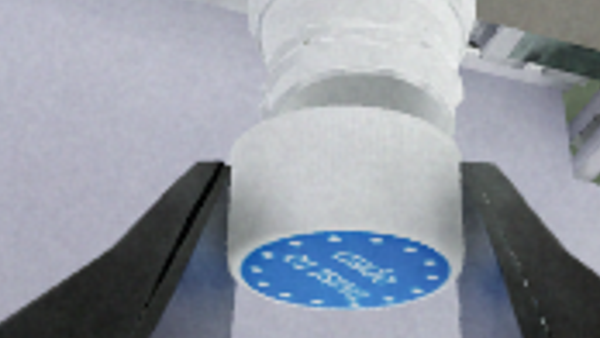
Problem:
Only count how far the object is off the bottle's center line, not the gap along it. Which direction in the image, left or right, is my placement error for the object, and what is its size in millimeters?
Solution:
Left, 2.0 mm

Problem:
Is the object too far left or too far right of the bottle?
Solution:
left

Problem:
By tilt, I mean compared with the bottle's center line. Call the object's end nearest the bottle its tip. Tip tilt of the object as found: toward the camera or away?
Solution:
As found, the tip is tilted 8° toward the camera.

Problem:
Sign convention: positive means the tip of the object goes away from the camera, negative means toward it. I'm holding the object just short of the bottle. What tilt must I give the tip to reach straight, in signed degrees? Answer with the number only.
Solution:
8

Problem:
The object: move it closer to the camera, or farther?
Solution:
Closer

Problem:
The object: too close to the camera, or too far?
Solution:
Too far
